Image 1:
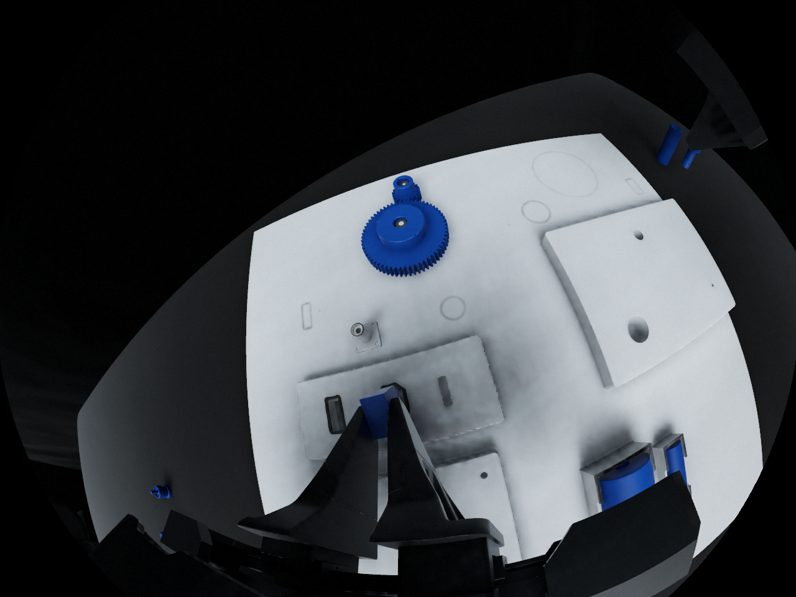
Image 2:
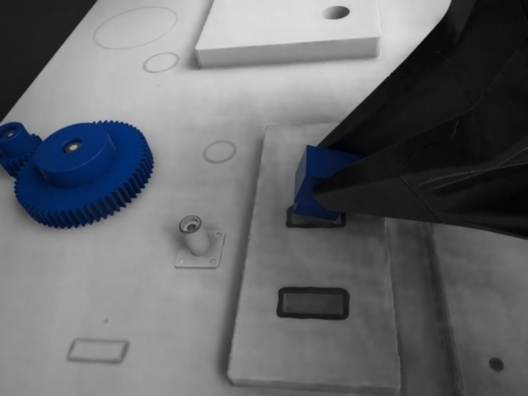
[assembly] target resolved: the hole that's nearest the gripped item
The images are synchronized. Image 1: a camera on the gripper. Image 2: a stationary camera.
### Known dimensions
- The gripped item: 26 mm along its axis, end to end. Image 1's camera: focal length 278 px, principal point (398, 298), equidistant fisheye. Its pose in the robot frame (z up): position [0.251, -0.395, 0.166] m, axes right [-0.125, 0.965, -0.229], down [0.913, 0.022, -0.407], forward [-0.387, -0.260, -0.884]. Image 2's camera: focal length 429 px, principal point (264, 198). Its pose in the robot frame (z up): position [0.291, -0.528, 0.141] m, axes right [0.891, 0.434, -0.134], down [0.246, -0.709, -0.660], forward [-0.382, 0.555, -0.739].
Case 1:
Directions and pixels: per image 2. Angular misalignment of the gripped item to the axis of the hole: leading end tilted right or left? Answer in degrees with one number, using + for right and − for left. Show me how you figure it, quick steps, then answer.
Leading end at (314, 208)
20 mm back along its center line: (331, 176)
If it were straight, that would be at (312, 170)
The difference has a component of 18.4 px right
At about 2.99 px/mm, that's 18.4 / 2.99 = 6.2 mm
Its rear end leans asin(6.2 / 20) = 18° that way, so its leading end points left
So: -18
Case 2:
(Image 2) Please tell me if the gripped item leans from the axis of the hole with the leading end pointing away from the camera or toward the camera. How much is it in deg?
away, 8 degrees
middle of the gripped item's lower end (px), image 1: (394, 401)
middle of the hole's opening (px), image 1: (395, 402)
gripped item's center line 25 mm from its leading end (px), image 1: (379, 416)
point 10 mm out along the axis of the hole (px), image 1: (391, 401)
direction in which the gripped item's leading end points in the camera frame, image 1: [0.25, 0.08, 0.96]
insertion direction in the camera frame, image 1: [0.23, 0.41, 0.88]
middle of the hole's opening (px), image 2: (316, 213)
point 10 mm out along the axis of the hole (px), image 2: (314, 195)
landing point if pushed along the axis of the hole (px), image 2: (315, 213)
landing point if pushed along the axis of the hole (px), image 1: (395, 402)
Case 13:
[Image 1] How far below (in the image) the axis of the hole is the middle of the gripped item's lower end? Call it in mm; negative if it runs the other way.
-0.3
